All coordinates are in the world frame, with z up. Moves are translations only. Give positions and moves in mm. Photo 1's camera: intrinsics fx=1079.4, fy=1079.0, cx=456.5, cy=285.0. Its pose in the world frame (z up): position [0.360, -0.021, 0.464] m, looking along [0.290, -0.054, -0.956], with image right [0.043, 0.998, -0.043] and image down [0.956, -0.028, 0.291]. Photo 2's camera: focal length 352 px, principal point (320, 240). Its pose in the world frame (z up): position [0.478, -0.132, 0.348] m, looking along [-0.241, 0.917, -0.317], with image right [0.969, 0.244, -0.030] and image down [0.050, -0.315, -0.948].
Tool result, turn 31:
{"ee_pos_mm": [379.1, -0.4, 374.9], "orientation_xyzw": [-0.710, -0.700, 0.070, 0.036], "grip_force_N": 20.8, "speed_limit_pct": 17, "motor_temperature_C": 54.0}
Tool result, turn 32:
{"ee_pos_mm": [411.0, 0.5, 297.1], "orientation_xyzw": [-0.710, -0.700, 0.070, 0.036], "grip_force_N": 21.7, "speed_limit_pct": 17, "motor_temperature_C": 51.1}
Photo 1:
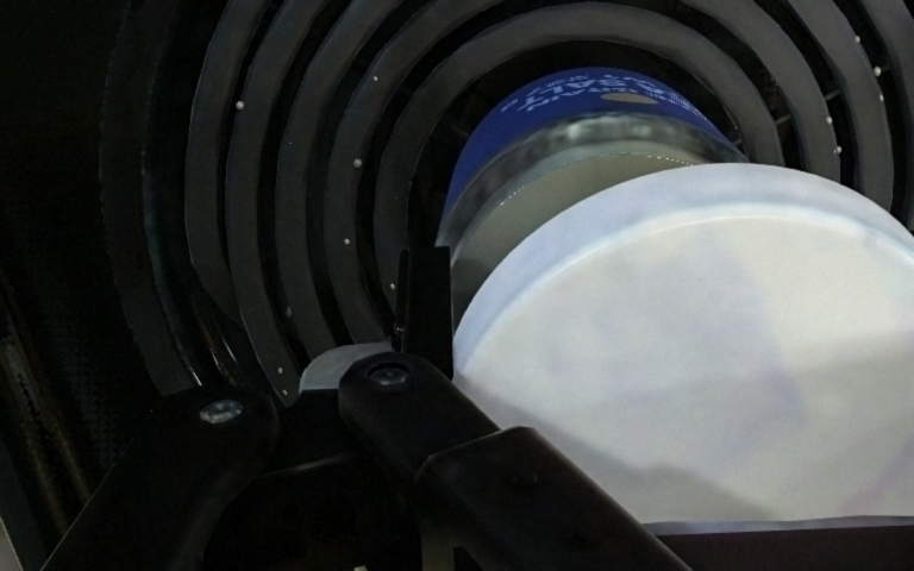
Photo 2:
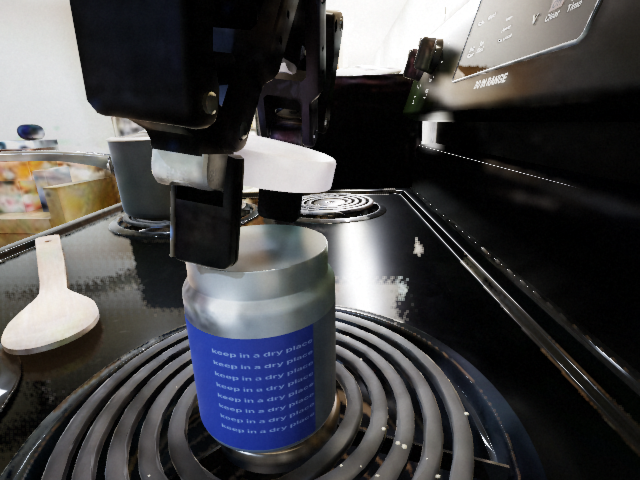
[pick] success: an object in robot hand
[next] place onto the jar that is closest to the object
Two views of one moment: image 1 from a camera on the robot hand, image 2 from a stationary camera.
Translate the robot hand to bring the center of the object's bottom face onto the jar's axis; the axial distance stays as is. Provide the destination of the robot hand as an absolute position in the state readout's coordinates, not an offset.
[413.5, -5.7, 297.1]

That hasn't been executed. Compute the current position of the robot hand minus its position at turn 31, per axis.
[31.9, 0.9, -77.8]

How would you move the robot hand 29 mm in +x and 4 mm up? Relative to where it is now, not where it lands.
[29.0, 0.0, 4.0]
